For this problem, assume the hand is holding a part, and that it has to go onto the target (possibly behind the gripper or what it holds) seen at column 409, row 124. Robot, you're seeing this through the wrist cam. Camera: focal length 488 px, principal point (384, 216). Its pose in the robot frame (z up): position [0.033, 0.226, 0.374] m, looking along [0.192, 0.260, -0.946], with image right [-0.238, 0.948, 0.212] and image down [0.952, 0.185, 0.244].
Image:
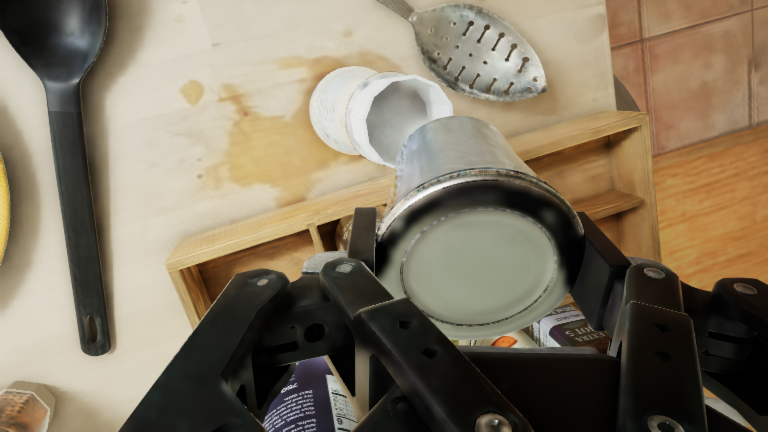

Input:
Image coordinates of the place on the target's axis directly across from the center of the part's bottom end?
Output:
(425, 128)
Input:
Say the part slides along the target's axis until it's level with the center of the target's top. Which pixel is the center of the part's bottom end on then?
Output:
(434, 162)
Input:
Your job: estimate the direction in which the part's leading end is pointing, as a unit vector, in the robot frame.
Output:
[-0.38, 0.11, -0.92]
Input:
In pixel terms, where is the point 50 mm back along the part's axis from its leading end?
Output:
(471, 247)
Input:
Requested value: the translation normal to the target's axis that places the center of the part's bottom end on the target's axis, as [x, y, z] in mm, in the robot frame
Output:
[-13.6, -15.5, 0.0]
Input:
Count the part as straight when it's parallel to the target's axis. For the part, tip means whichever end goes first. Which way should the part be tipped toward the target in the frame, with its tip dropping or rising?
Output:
dropping
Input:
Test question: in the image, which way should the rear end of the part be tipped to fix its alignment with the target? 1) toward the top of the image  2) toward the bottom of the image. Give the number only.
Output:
1
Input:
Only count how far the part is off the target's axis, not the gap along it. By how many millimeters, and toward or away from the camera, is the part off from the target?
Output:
16.8 mm away from the camera.
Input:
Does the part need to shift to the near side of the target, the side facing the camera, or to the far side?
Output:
near
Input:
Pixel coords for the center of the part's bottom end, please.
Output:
(453, 170)
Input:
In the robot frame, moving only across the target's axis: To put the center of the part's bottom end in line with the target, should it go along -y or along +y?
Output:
-y
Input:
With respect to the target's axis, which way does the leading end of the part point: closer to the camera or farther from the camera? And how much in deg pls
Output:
Farther, 4°
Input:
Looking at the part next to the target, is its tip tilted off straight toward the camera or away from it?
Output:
Its tip is tilted off away from the camera.
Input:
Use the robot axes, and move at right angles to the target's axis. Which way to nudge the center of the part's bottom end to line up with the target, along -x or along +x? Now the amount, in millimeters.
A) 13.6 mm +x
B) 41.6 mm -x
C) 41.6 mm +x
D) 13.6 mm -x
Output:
D
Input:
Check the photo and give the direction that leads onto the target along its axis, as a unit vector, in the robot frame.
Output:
[0.00, 0.00, -1.00]
